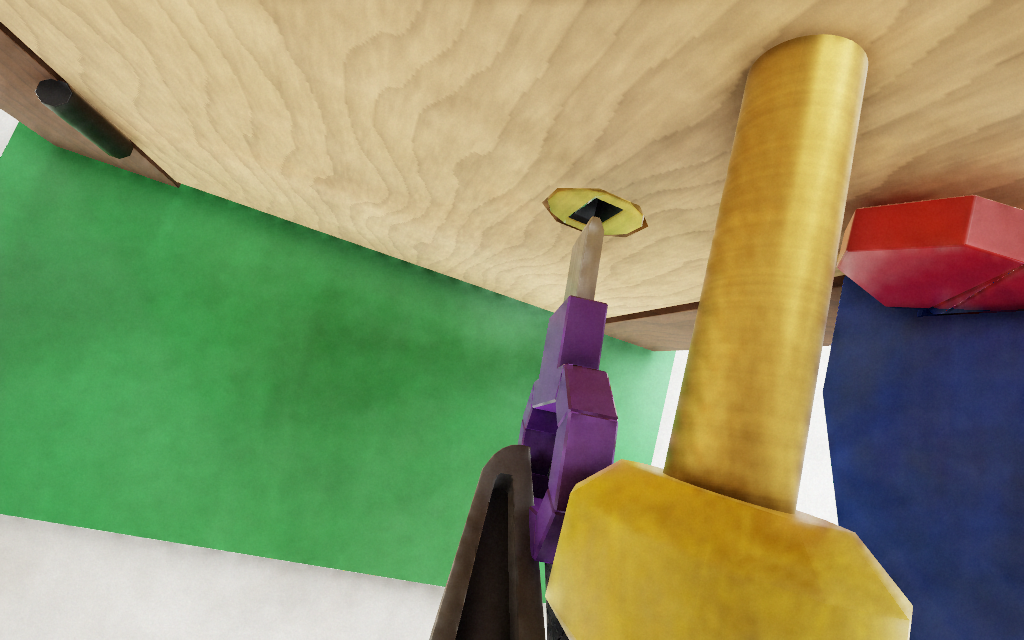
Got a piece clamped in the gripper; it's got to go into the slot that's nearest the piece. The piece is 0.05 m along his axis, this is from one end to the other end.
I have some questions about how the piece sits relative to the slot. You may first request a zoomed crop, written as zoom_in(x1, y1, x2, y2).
zoom_in(400, 100, 770, 470)
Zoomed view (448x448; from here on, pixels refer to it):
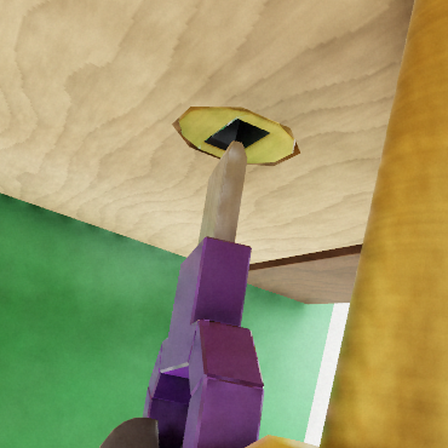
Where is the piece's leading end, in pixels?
x=229, y=152
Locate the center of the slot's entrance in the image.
x=234, y=137
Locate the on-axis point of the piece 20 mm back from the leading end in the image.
x=208, y=289
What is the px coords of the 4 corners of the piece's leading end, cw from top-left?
x=230, y=136, x=247, y=141, x=229, y=166, x=213, y=163
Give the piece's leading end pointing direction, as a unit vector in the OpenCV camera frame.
[0.19, -0.95, 0.26]
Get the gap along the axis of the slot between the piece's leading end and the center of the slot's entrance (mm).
6 mm
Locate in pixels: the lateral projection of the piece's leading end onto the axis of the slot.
x=225, y=173
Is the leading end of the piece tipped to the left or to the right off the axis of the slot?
Left
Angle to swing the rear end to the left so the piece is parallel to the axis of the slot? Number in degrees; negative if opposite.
+6
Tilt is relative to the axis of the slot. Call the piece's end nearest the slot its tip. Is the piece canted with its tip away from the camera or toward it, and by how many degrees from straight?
Tip away from the camera, 6°
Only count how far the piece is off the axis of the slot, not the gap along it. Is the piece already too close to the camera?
Yes
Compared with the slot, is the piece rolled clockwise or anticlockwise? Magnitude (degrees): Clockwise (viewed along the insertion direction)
Anticlockwise, 12 degrees
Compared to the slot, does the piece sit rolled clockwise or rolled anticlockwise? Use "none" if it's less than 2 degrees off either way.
Anticlockwise
